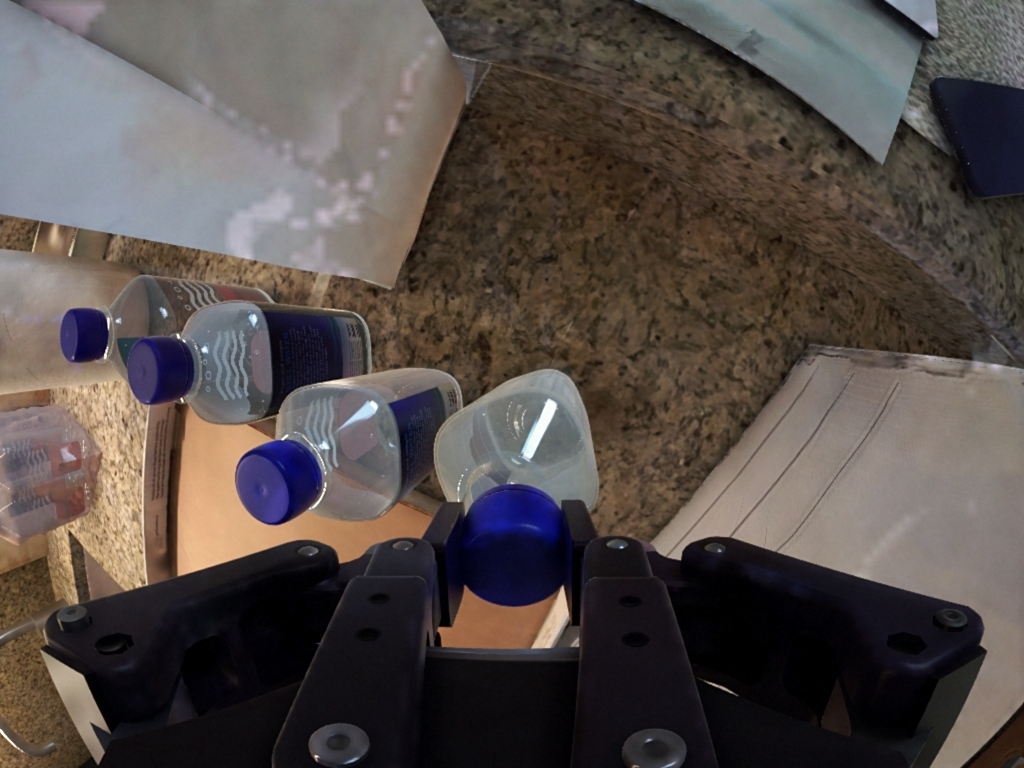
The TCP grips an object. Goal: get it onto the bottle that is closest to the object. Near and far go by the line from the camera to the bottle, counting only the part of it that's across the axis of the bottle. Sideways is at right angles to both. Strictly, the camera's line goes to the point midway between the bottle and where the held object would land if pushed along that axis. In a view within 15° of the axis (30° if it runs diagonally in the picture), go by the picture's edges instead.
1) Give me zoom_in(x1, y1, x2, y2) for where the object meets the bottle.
zoom_in(400, 380, 640, 620)
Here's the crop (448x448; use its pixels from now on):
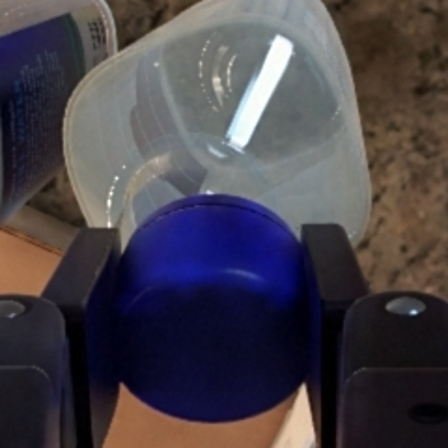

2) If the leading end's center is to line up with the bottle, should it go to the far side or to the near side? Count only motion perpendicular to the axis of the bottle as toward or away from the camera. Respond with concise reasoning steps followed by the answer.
Leading end at (213, 267), bottle at (175, 257)
Gap along the axis ≈ 5.1 mm
Pushed straight on, it lands at (218, 255)
Its miss has a component of 16.9 px to the near side
Scale that way ≈ 5.49 px/mm
Offset = 16.9 / 5.49 = 3.1 mm
=> far side

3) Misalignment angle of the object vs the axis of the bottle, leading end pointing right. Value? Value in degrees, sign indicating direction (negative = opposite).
-10

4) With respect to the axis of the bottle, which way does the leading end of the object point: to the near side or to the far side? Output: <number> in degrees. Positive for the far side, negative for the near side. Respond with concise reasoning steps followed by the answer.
Leading end at (213, 267)
20 mm back along its center line: (212, 349)
If it were straight, that would be at (194, 325)
The difference has a component of 18.8 px to the far side
At about 6.26 px/mm, that's 18.8 / 6.26 = 3.0 mm
Its back end leans asin(3.0 / 20) = 9° that way, so its leading end points to the near side
=> -9

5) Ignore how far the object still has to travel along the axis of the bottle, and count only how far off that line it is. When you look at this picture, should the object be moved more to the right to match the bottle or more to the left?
left

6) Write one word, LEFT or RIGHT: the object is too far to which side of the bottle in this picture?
RIGHT

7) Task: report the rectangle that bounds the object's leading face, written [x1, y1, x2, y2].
[123, 190, 304, 336]

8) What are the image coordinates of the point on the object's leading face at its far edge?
(184, 332)

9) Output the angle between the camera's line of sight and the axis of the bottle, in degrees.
25

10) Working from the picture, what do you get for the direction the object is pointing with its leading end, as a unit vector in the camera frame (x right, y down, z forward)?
[0.02, -0.30, 0.95]
